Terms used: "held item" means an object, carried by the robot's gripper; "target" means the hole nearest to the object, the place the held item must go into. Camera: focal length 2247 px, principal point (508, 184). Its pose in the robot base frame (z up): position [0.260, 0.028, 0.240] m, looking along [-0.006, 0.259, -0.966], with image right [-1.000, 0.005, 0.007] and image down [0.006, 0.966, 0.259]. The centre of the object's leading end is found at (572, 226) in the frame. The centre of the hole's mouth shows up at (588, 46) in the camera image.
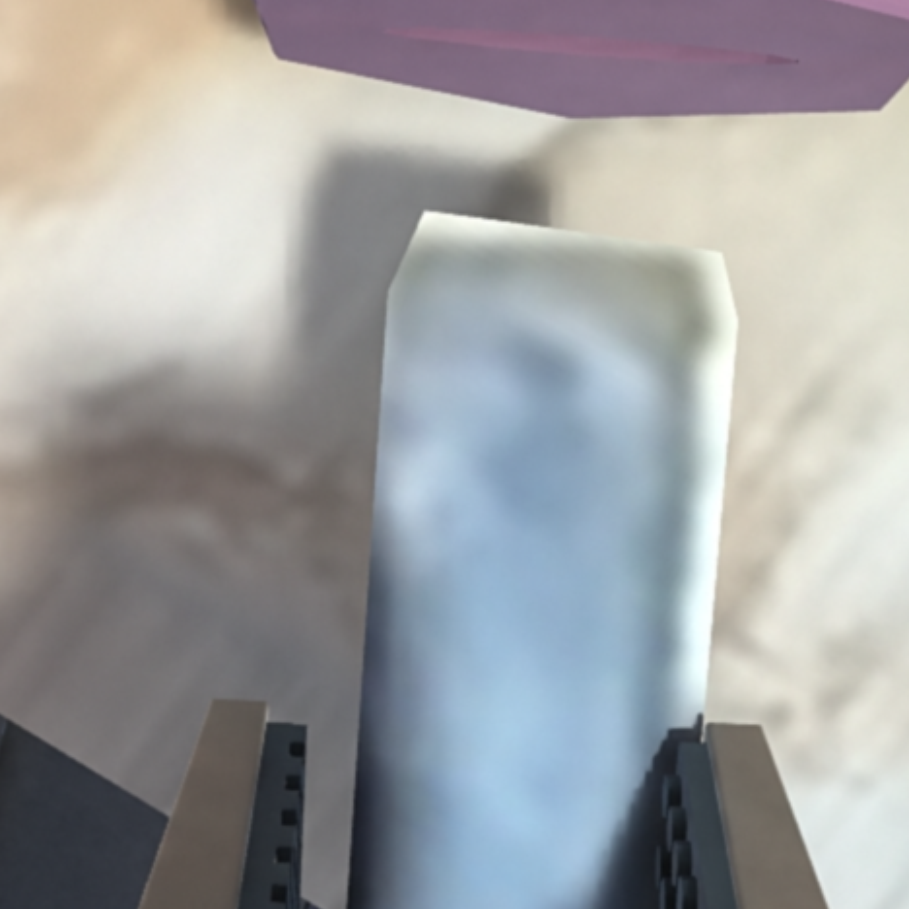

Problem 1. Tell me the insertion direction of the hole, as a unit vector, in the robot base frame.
[-0.09, -0.91, -0.41]
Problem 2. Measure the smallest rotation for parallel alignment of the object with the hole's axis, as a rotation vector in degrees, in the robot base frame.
[5, -1, 1]
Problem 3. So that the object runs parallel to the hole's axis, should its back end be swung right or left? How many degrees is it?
Right, 1.4°
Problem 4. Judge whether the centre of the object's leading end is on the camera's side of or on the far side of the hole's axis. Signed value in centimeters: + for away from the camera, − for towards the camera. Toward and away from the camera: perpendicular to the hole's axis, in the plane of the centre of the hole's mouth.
0.27
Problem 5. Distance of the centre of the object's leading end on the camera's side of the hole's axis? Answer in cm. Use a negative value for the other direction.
-0.27
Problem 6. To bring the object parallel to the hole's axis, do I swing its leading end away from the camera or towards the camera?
Away
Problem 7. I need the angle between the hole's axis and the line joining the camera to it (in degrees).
76.9°
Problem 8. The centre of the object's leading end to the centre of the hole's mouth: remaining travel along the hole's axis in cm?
1.37 cm
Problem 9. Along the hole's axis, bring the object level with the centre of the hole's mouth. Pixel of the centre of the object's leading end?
(586, 53)
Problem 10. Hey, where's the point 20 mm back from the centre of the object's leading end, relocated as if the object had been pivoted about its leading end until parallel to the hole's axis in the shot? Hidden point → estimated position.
(551, 486)
